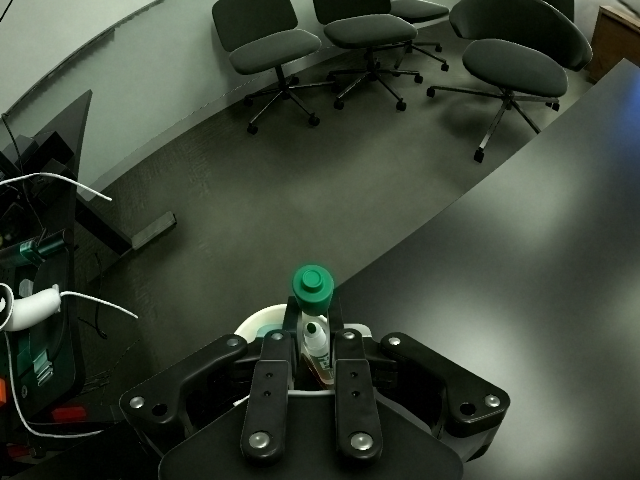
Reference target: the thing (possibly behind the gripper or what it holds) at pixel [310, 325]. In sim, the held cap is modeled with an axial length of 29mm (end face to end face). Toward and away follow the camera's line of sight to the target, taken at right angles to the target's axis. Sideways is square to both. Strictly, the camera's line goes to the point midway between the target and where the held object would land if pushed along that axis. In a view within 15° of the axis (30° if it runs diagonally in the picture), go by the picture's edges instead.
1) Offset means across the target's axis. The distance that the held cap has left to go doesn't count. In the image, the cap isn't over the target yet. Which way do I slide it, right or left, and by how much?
Left, 9 mm
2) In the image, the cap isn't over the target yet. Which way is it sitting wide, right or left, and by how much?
Right, 9 mm
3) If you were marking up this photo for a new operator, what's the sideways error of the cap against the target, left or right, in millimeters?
Right, 9 mm
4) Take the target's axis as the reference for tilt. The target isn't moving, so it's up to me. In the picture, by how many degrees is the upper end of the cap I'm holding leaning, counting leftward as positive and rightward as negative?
-9°
